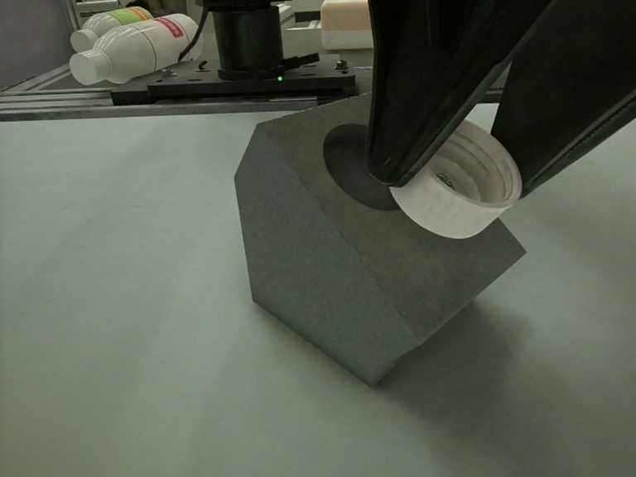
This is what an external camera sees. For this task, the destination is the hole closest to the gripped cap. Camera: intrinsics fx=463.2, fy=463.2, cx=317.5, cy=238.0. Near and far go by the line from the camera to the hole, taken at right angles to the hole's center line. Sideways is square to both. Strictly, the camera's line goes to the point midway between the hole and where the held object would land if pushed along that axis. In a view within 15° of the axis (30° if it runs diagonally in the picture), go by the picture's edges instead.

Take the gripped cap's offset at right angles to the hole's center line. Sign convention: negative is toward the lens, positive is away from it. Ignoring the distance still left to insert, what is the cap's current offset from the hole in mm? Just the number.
-14
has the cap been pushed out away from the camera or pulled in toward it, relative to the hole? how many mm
pulled in toward the camera, 14 mm
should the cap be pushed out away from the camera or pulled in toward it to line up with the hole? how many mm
pushed out away from the camera, 14 mm
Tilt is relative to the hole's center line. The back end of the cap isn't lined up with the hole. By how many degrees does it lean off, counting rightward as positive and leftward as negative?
-5.1°
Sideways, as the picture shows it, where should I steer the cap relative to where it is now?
Further left
